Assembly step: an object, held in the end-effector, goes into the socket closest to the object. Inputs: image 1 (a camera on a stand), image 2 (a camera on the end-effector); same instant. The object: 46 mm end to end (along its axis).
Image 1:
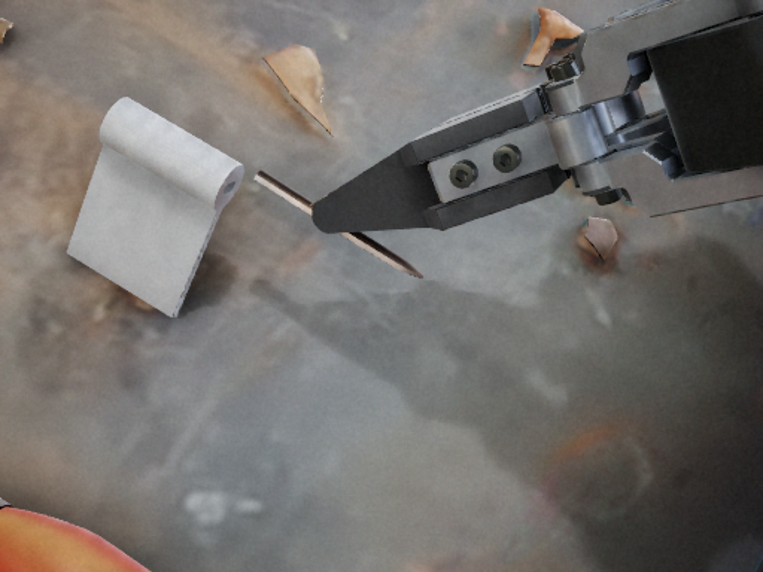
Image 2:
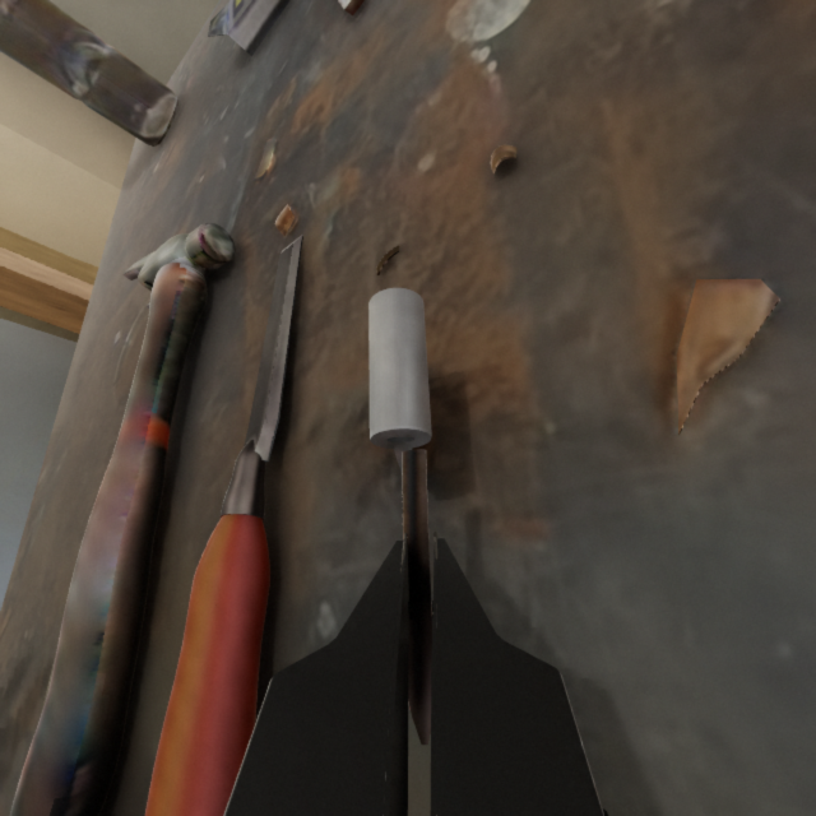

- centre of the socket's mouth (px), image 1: (229, 187)
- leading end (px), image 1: (257, 174)
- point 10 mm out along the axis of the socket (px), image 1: (264, 208)
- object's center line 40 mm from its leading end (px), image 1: (400, 264)
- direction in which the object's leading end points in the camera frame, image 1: [-0.84, -0.53, 0.15]
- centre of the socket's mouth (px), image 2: (400, 439)
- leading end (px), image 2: (413, 450)
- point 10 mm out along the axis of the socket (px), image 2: (402, 488)
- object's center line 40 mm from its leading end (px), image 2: (423, 697)
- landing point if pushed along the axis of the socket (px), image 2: (412, 429)
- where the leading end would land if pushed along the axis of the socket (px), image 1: (242, 165)
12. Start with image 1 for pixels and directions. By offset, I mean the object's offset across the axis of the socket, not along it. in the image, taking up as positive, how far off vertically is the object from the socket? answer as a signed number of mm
+6.1 mm
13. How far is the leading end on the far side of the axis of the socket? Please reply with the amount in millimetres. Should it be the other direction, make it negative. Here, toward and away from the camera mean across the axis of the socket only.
0.1
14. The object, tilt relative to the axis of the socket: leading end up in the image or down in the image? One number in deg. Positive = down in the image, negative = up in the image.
-2
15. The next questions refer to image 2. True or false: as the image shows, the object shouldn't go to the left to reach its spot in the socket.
False
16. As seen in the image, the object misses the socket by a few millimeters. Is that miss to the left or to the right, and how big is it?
To the right, 2.4 mm
